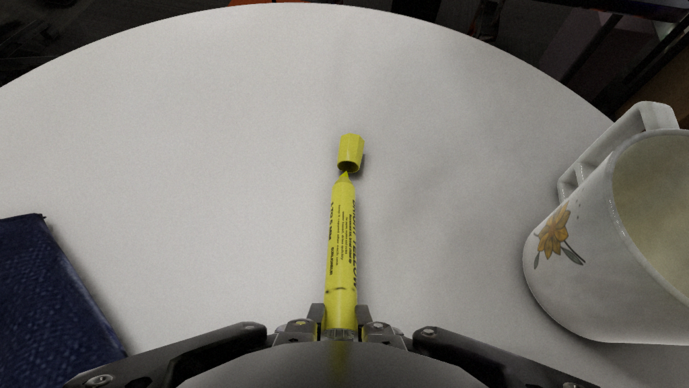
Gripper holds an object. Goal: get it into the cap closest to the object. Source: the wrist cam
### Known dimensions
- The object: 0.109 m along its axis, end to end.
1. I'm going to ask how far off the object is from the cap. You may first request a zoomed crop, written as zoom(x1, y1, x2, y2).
zoom(280, 140, 380, 240)
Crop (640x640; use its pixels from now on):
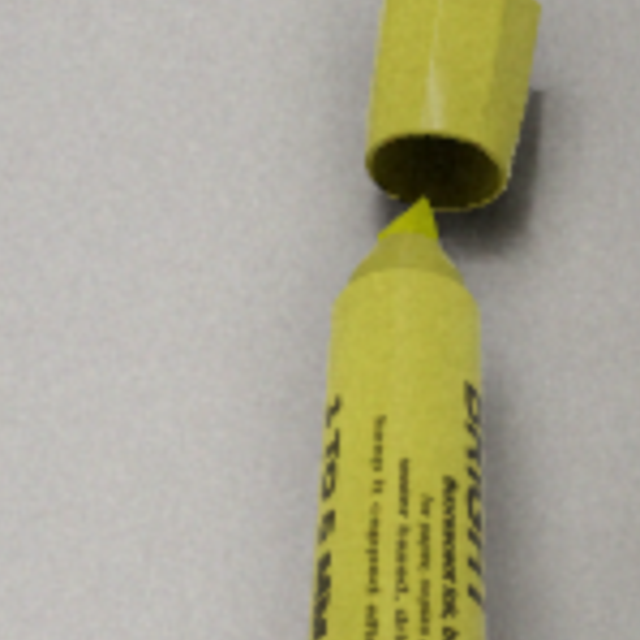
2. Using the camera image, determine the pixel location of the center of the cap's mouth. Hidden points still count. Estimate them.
(435, 172)
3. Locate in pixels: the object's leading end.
(412, 205)
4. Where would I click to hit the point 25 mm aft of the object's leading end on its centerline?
(408, 384)
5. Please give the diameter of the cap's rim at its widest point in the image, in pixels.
130
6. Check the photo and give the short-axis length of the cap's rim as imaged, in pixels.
72
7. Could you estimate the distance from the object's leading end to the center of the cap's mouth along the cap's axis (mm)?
4.5
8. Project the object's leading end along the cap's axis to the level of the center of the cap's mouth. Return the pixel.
(417, 171)
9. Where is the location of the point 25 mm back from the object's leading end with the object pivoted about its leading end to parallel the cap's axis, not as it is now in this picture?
(381, 407)
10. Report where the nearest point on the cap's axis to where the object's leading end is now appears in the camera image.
(430, 207)
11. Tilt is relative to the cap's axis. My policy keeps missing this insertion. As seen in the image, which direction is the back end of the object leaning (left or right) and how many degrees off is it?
Right, 5 degrees
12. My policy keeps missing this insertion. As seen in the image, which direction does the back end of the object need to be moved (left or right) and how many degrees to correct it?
Left, 5 degrees
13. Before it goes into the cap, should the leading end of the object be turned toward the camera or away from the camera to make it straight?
toward
